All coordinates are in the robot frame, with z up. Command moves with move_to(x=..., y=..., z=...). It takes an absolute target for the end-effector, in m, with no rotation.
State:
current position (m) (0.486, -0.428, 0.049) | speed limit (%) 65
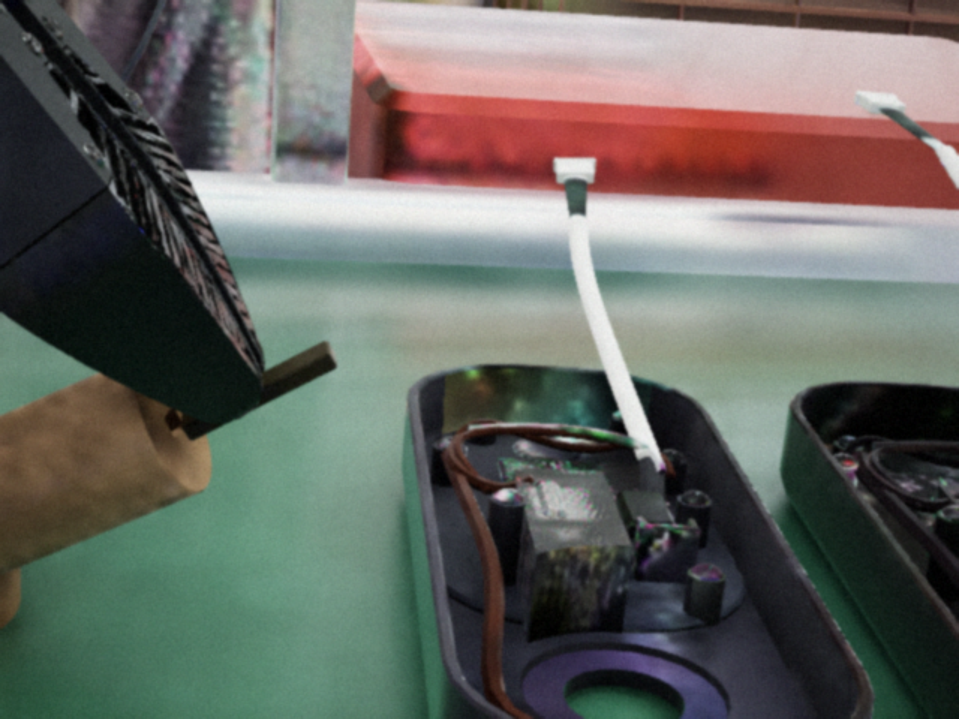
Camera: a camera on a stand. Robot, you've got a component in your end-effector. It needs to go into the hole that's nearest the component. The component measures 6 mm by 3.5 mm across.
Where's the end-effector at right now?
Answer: (0.486, -0.428, 0.049)

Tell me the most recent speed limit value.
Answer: 65%
